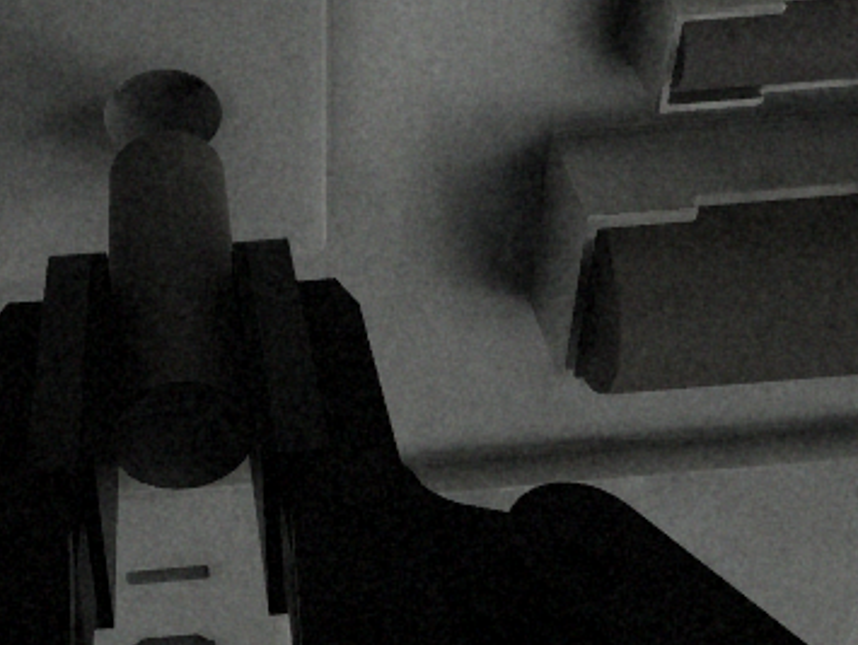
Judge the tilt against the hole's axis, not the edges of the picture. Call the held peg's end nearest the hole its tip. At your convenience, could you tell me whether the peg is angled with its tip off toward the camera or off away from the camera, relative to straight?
Away
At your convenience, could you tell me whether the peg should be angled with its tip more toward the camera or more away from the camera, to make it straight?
Toward
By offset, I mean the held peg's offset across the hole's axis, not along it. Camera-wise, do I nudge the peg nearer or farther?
nearer
